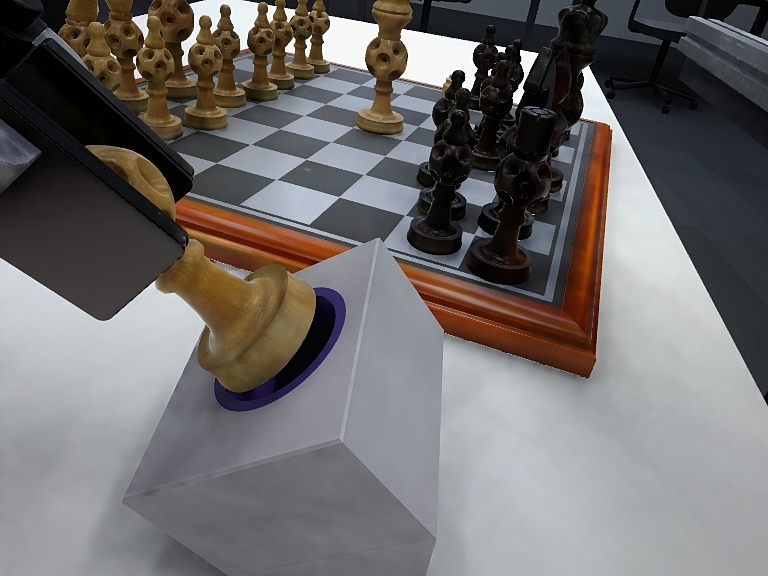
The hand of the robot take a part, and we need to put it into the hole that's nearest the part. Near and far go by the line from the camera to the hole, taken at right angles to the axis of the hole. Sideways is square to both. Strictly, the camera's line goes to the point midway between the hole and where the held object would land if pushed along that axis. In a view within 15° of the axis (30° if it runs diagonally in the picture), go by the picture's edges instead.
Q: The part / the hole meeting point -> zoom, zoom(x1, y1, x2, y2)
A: zoom(120, 180, 410, 470)
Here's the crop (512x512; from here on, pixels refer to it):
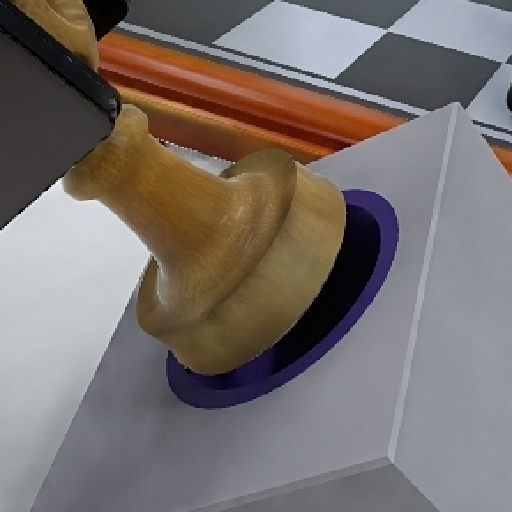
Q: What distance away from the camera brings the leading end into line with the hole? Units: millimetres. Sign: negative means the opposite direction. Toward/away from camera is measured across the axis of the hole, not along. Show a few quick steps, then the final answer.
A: Leading end at (266, 276), hole at (280, 291)
Gap along the axis ≈ 4.2 mm
Pushed straight in, it lands at (284, 297)
Its miss has a component of 7.6 px closer to the camera
Scale that way ≈ 3.64 px/mm
Offset = 7.6 / 3.64 = 2.1 mm
Answer: +2.1
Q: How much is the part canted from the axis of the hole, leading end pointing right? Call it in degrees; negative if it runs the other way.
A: +9
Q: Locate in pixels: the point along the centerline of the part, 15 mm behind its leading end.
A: (179, 212)
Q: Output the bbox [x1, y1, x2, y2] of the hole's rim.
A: [183, 204, 380, 390]
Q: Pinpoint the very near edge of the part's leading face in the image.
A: (305, 319)
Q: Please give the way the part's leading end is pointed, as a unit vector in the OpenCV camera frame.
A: [0.61, 0.58, 0.54]
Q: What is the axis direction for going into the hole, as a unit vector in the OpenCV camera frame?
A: [0.50, 0.69, 0.52]
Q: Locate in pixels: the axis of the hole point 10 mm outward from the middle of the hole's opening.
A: (234, 242)
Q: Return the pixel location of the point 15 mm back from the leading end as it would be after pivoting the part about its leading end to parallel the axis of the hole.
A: (193, 199)
